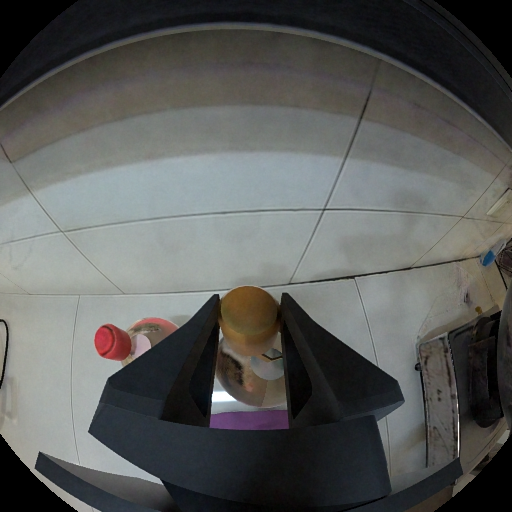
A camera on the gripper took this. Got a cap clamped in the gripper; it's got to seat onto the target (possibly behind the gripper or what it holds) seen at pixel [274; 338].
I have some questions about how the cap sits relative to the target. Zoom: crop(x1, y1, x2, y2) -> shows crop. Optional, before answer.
crop(180, 260, 350, 430)
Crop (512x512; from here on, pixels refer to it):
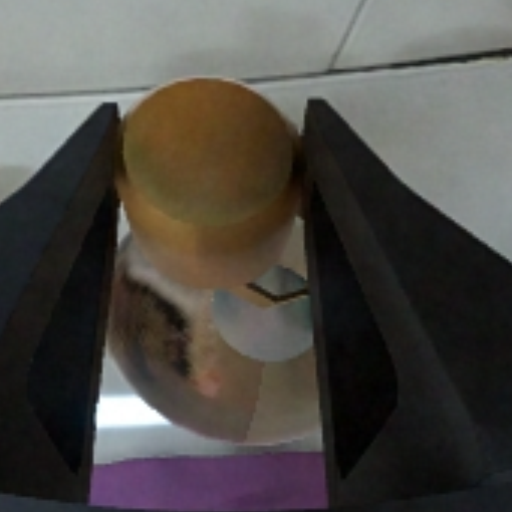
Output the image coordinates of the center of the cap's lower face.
(211, 213)
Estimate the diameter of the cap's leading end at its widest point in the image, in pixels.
165 px
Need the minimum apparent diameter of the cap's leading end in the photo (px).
147 px
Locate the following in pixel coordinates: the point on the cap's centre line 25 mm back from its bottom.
(216, 158)
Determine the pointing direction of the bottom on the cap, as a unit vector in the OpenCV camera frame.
[-0.06, 0.67, 0.74]
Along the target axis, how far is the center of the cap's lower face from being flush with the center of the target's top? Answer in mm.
Unclear when looking along the axis: probably 0 to 7 mm. A side view would help.
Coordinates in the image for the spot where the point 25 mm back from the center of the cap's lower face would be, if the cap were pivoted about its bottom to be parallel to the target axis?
(217, 184)
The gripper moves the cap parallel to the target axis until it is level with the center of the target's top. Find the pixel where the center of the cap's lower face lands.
(210, 216)
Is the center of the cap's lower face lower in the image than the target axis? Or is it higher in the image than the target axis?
Higher
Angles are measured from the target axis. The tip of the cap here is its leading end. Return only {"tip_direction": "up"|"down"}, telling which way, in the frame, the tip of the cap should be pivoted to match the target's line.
{"tip_direction": "up"}
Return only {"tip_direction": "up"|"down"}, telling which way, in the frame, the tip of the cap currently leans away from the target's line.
{"tip_direction": "down"}
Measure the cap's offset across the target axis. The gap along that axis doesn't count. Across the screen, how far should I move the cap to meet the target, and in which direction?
15.5 mm to the right
